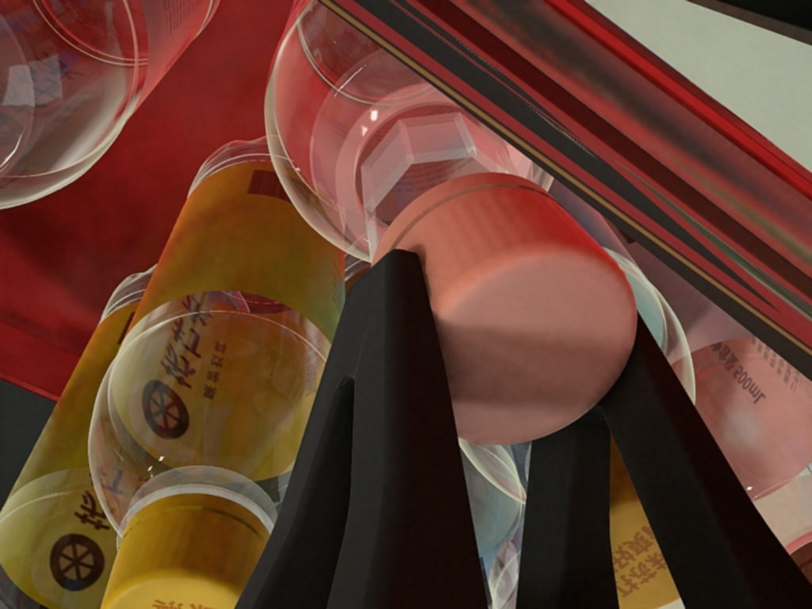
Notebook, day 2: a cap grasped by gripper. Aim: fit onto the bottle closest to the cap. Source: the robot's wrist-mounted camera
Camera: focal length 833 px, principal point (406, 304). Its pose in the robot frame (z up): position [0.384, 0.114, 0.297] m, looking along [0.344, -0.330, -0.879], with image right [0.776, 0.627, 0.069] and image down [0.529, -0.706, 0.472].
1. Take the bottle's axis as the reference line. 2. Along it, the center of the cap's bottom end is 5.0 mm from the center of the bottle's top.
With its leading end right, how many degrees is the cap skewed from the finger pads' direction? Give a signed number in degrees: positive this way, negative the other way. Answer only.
0
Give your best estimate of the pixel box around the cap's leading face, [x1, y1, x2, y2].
[368, 172, 571, 360]
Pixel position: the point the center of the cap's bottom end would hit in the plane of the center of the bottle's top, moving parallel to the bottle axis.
(468, 257)
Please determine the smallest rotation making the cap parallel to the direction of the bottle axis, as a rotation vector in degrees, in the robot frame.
[5, -12, 0]
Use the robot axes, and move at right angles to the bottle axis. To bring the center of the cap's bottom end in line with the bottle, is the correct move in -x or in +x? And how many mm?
5.3 mm -x
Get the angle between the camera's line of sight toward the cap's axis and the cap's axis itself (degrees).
36
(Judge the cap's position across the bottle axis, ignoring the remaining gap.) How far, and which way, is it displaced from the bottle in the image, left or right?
1.6 mm right
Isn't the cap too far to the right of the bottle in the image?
Yes
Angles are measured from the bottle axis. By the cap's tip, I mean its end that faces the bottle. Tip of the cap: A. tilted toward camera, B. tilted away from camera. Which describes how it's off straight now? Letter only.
A
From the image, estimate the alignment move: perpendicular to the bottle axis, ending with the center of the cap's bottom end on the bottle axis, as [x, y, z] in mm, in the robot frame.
[-5.3, 1.7, 0.0]
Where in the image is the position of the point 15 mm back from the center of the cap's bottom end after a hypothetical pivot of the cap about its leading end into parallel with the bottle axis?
(490, 326)
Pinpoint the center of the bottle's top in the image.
(447, 227)
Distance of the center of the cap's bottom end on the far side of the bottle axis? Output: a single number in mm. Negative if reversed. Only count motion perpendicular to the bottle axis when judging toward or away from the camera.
5.4
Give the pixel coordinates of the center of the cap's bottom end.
(473, 272)
